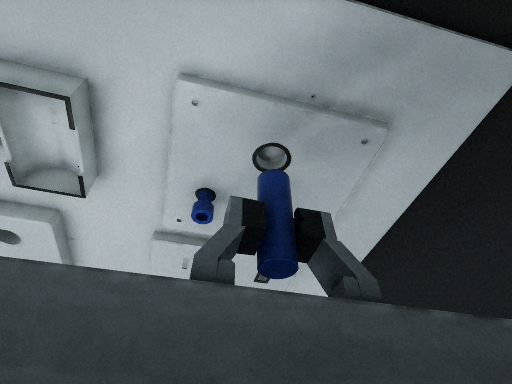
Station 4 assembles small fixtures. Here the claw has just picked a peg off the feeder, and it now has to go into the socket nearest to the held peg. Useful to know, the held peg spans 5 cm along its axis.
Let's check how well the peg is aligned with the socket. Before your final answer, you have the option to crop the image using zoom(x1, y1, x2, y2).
zoom(220, 130, 400, 310)
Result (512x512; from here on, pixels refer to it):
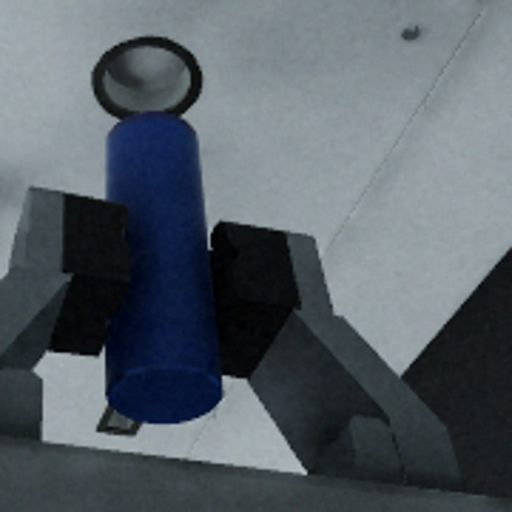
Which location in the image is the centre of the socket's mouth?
[146, 82]
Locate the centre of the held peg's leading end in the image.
[151, 143]
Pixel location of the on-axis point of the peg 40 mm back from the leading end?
[160, 338]
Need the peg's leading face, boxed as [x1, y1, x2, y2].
[105, 109, 198, 174]
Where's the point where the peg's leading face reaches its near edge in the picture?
[150, 108]
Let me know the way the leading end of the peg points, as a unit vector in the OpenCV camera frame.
[0.00, -0.73, 0.68]
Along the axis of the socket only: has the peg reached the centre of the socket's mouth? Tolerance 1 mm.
no
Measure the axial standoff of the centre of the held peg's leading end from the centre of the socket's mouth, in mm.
23 mm
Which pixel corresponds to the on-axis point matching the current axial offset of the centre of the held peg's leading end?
[150, 163]
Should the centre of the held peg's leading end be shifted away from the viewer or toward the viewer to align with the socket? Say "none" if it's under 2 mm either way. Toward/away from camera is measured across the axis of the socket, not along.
away
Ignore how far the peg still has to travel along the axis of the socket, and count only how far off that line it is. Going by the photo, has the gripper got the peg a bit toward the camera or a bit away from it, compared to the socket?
A bit toward the camera, 5 mm.
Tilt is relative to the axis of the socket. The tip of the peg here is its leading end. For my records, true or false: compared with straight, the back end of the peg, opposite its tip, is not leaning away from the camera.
False
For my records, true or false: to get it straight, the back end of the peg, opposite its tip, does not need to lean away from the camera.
True
